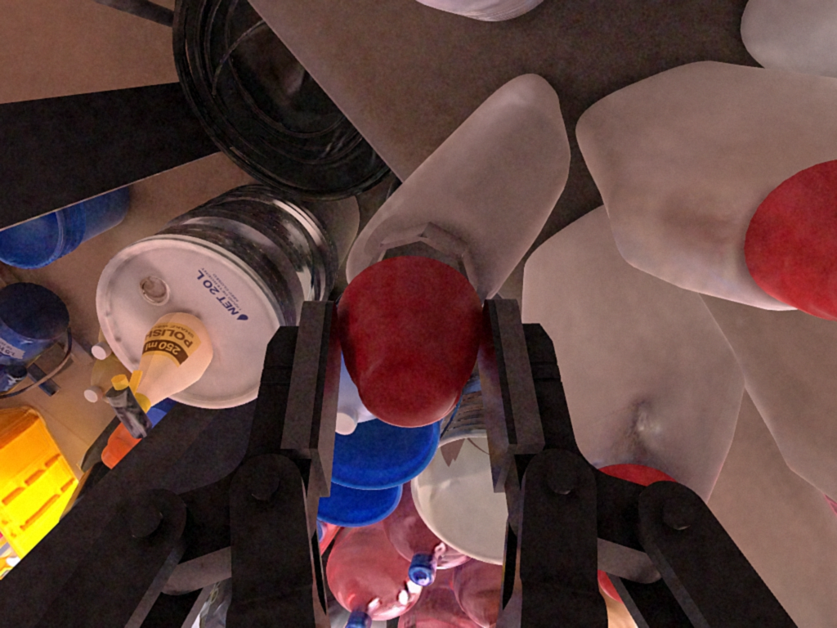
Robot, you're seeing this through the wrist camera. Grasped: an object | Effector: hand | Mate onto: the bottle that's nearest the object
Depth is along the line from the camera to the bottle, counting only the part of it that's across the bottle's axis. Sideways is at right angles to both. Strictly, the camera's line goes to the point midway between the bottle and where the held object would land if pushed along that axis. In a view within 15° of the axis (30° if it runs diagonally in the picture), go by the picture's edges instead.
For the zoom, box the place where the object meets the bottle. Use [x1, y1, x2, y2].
[320, 170, 550, 400]
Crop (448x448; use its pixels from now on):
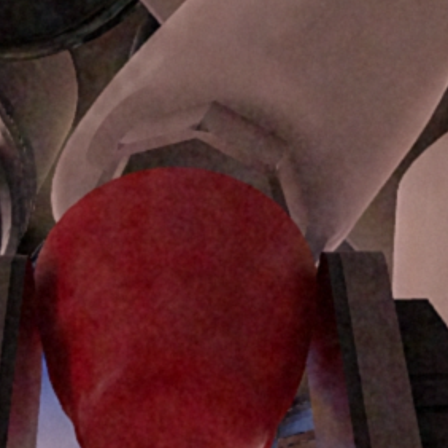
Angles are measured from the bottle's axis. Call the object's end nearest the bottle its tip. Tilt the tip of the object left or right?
Right
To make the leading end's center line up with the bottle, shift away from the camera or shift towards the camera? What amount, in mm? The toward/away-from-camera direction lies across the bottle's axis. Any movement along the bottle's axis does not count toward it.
4 mm towards
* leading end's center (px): (175, 295)
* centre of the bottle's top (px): (187, 233)
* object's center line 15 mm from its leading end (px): (175, 362)
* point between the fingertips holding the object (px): (176, 340)
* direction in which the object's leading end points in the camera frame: [-0.01, -0.48, 0.88]
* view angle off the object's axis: 29°
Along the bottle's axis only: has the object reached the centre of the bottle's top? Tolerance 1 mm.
no
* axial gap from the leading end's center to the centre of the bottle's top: 8 mm
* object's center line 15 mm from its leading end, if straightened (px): (148, 355)
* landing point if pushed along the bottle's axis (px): (189, 267)
